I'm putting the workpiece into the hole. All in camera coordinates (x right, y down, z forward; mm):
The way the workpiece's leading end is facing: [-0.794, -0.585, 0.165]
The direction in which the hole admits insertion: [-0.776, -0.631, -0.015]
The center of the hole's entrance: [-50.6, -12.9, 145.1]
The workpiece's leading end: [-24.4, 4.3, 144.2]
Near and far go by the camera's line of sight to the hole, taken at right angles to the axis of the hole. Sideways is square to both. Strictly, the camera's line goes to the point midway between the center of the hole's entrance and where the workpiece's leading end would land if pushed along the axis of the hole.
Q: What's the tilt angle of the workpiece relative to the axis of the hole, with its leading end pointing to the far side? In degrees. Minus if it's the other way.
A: 11
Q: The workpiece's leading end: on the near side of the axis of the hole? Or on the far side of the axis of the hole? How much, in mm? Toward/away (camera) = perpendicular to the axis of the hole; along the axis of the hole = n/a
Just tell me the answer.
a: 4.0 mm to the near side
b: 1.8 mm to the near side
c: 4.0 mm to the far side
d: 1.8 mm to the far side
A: b
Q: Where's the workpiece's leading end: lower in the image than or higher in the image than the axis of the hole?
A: higher
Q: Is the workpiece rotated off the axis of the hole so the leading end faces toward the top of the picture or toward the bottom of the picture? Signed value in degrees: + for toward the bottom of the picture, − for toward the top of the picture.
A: 1
